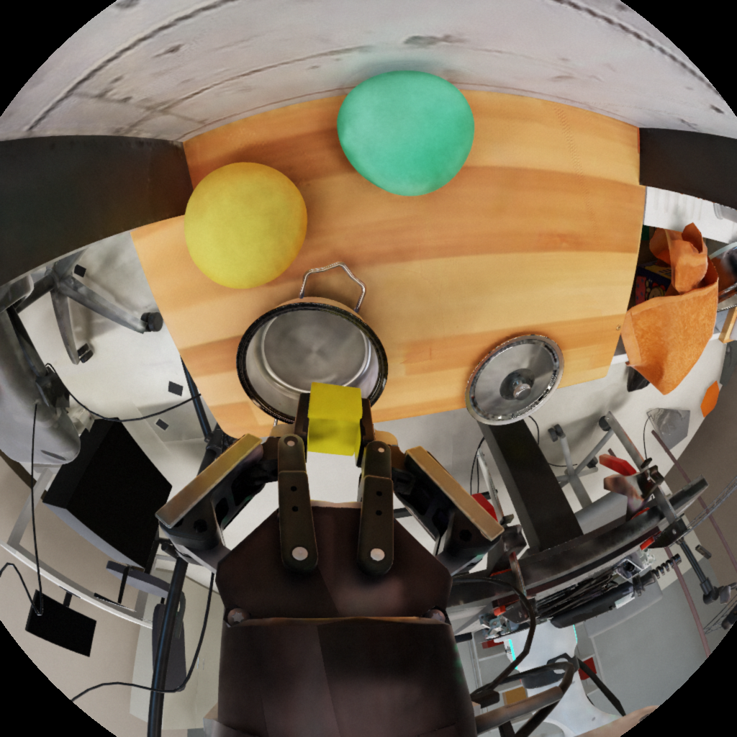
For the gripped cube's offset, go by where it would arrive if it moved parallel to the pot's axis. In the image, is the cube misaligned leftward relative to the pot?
No
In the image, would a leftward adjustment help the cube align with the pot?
Yes
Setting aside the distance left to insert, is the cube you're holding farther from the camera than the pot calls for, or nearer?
Farther
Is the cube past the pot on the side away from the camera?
Yes
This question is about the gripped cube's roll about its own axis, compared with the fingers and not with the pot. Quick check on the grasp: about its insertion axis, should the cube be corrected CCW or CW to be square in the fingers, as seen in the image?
CCW
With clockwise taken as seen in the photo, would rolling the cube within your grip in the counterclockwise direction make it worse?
No
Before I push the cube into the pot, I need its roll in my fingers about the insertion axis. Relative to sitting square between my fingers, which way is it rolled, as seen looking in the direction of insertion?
Clockwise
